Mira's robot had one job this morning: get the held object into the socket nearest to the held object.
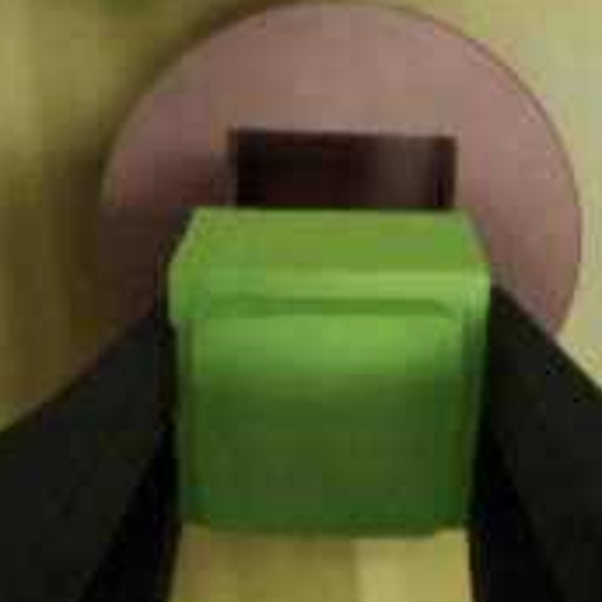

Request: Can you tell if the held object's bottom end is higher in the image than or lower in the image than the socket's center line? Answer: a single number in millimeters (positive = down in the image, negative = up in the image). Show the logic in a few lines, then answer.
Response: Leading end at (329, 333), socket at (337, 246)
Gap along the axis ≈ 27.2 mm
Pushed straight in, it lands at (335, 284)
Its miss has a component of 37.8 px down in the image
Scale that way ≈ 6.58 px/mm
Offset = 37.8 / 6.58 = 5.7 mm
Final answer: 5.7
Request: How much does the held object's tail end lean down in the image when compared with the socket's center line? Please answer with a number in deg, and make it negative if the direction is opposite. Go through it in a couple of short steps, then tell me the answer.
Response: Leading end at (329, 333)
20 mm back along its center line: (326, 416)
If it were straight, that would be at (324, 385)
The difference has a component of 31.6 px down in the image
At about 9.06 px/mm, that's 31.6 / 9.06 = 3.5 mm
Its tail end leans asin(3.5 / 20) = 10° that way, so its leading end points up in the image
Final answer: 10
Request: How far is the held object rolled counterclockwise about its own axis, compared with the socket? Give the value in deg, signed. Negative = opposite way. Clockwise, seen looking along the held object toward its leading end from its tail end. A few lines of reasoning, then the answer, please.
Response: Across its leading end, its midline runs from (198, 329) to (461, 334)
Matched to the socket, that would run from (198, 326) to (461, 336)
So it's rolled about 1° counterclockwise
Final answer: 1
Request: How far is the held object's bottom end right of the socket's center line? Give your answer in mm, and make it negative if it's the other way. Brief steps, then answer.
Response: Leading end at (329, 333), socket at (337, 246)
Gap along the axis ≈ 27.2 mm
Pushed straight in, it lands at (335, 284)
Its miss has a component of 2.4 px left
Scale that way ≈ 6.82 px/mm
Offset = 2.4 / 6.82 = 0.4 mm
Final answer: -0.4
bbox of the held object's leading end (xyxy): [195, 206, 468, 443]
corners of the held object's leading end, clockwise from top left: (195, 206), (468, 211), (453, 443), (202, 438)
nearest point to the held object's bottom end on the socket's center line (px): (332, 288)
